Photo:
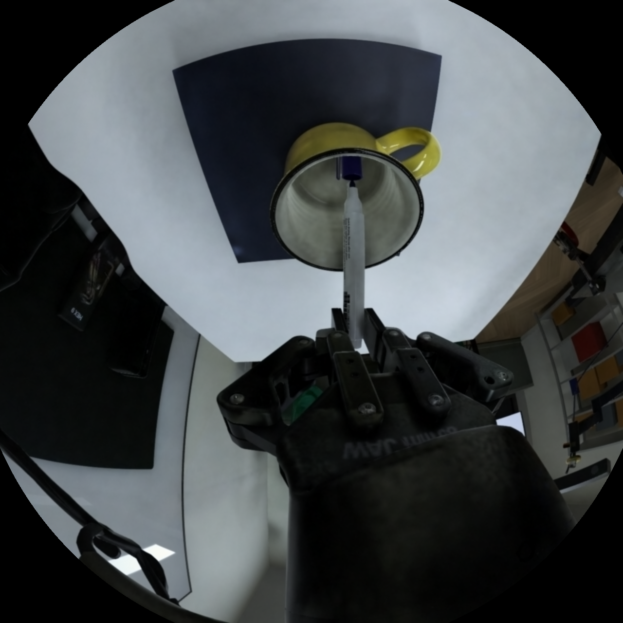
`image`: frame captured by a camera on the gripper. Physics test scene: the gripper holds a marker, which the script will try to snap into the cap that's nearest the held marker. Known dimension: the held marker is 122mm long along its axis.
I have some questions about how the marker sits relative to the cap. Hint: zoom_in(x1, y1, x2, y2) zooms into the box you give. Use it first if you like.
zoom_in(300, 150, 400, 250)
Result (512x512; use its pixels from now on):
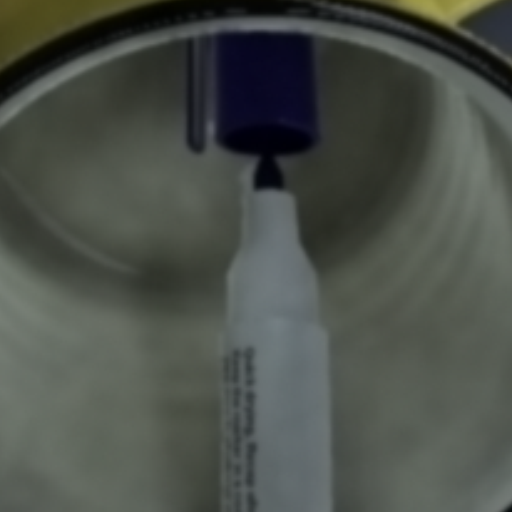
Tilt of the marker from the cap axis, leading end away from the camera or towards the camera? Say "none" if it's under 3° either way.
away
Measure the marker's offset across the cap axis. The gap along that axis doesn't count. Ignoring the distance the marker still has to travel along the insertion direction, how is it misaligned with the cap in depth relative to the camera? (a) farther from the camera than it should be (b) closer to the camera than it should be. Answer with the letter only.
b
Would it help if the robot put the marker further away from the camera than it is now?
Yes
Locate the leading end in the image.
(267, 154)
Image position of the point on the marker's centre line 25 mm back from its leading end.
(273, 311)
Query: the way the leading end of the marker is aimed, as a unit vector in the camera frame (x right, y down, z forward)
[0.01, -1.00, -0.10]
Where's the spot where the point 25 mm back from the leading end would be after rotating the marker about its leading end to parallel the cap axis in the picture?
(271, 316)
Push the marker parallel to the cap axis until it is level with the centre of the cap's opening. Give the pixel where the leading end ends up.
(266, 136)
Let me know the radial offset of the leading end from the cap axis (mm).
2
